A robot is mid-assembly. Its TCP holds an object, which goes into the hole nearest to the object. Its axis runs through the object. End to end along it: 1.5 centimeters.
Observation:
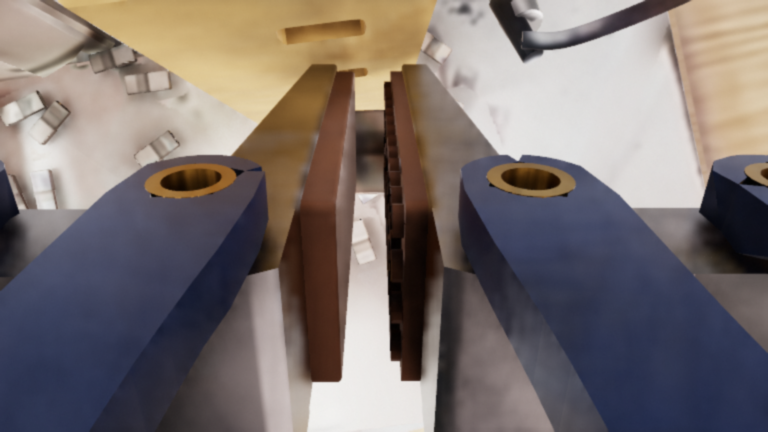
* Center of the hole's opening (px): (335, 75)
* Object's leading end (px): (368, 110)
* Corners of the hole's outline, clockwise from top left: (301, 75), (368, 66), (368, 75), (306, 83)
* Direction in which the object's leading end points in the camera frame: [-0.03, -1.00, 0.03]
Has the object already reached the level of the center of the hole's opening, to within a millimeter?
No
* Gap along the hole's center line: 7.9 mm
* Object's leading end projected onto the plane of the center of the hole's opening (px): (362, 68)
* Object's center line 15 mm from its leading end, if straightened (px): (378, 191)
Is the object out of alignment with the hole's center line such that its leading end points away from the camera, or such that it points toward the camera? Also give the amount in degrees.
Away, 4°
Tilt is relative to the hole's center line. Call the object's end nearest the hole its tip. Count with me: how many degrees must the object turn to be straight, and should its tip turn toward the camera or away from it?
4 degrees, toward the camera.
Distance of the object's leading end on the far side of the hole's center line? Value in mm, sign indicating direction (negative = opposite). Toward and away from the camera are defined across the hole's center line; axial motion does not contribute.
-3.6
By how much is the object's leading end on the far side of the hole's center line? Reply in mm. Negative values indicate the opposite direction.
-3.6
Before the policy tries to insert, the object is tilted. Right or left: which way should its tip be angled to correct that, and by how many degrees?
Left, 6 degrees
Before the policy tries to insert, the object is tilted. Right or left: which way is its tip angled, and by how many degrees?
Right, 6 degrees
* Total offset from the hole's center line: 6.3 mm
